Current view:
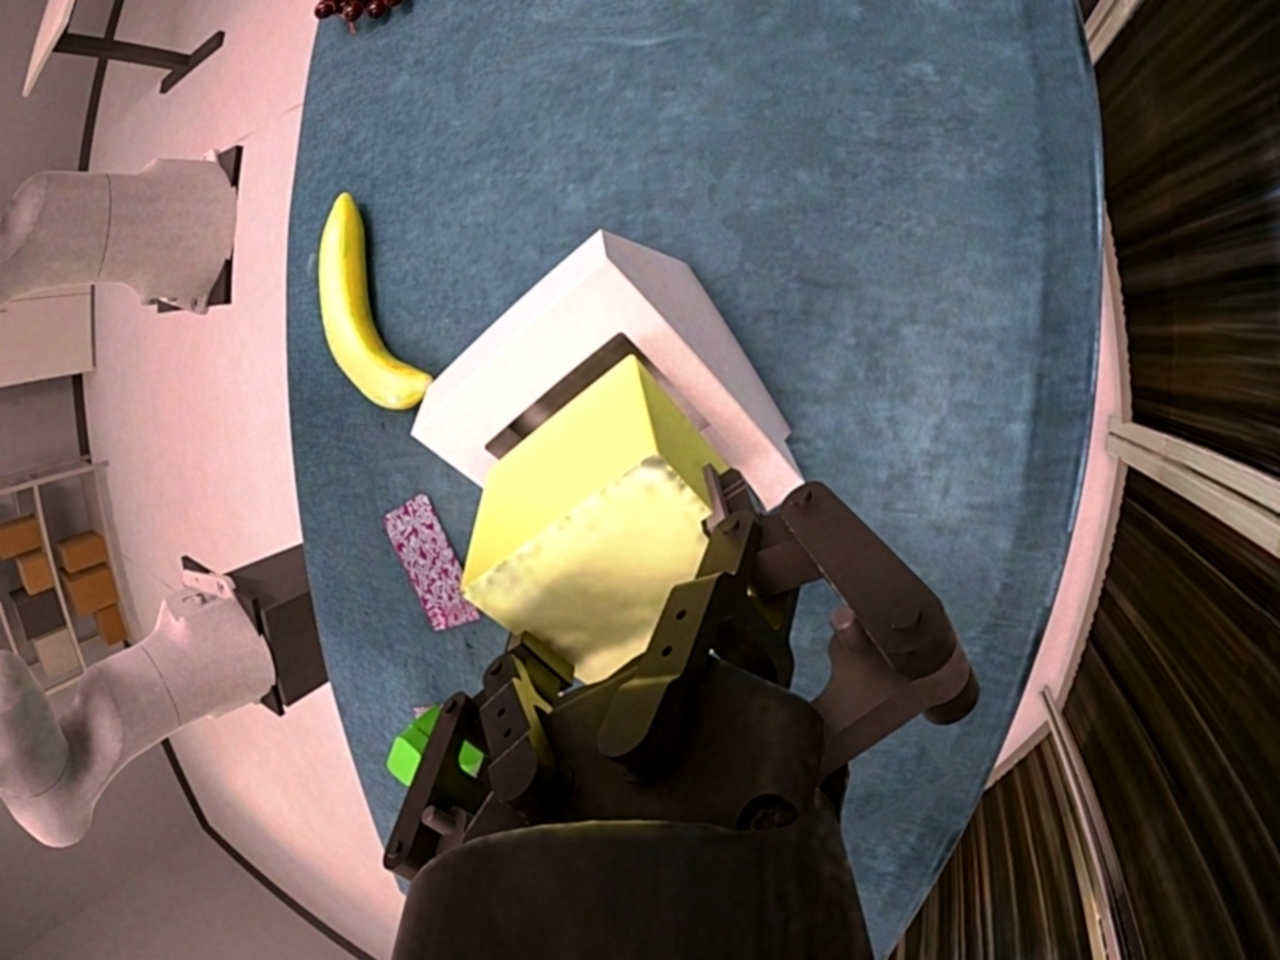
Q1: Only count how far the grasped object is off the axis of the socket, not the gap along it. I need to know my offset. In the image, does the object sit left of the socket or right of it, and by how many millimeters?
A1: Right of it, 1.2 mm

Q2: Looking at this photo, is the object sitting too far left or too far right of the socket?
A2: It's sitting too far right.

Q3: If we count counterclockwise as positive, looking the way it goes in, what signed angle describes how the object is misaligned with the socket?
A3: -2.1°

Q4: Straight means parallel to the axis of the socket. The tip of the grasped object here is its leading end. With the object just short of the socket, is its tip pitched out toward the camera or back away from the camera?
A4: Back away from the camera

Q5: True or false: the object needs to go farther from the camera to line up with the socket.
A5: False

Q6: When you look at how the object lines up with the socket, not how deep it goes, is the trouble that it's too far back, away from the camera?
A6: Yes
